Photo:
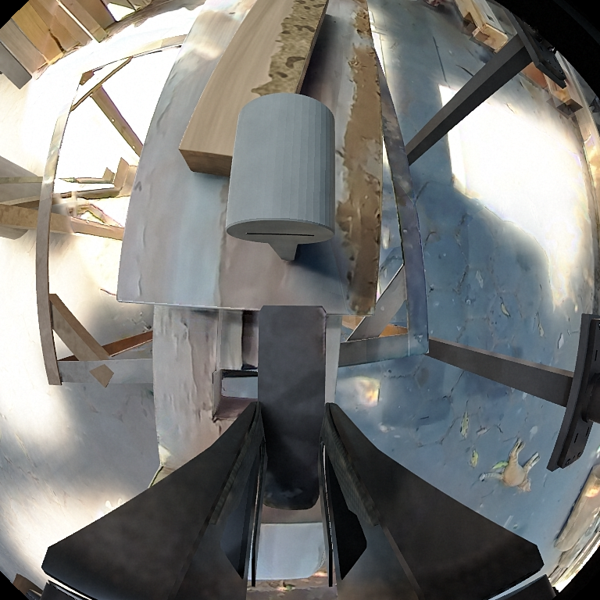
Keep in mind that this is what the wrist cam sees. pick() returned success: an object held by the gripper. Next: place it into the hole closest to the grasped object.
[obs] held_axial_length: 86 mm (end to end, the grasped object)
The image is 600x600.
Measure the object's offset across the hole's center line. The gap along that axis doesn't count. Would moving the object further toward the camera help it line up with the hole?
No
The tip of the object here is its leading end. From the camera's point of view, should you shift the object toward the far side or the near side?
The far side
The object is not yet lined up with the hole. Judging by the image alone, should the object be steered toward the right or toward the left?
Toward the left
